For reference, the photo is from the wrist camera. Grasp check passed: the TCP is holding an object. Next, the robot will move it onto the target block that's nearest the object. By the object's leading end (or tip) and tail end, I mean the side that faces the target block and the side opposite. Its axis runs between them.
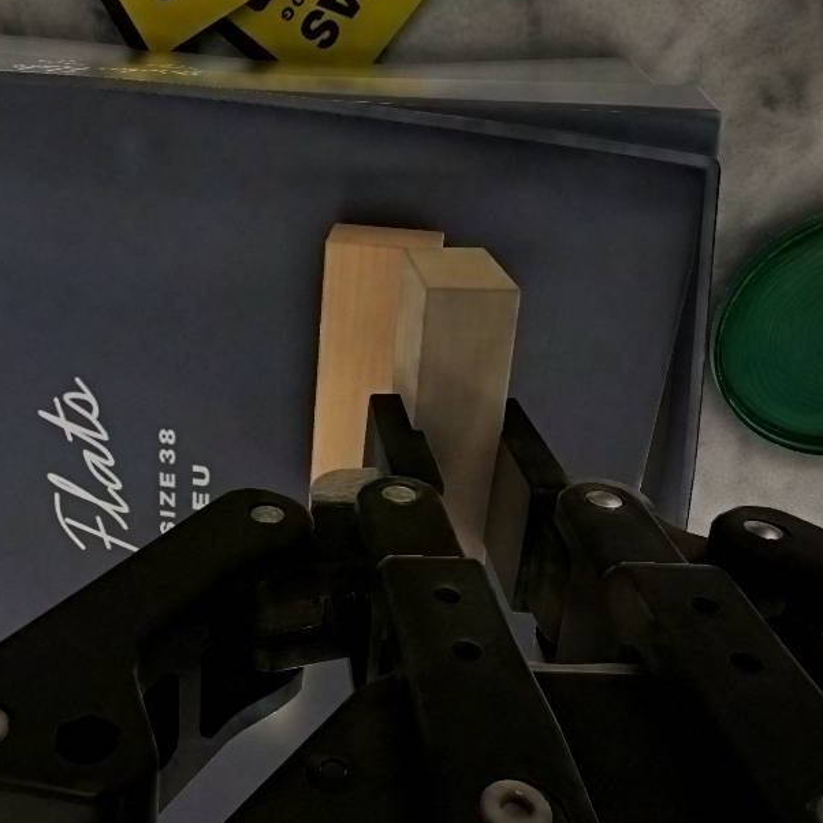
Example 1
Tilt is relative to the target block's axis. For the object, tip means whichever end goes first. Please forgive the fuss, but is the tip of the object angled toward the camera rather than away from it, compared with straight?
No
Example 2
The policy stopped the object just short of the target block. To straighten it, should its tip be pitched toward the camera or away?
Its tip should be pitched toward the camera.
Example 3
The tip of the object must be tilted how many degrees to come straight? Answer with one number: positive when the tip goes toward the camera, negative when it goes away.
+3°
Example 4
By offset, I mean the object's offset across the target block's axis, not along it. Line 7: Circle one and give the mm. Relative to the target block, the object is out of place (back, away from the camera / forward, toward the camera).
Forward, toward the camera, 11 mm
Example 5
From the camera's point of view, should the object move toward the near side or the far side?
Toward the far side.
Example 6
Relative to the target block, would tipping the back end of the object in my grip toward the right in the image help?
No
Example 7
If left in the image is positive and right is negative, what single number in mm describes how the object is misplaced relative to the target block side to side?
-13 mm
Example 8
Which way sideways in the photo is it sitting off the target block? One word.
right
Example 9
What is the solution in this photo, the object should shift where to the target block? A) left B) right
A
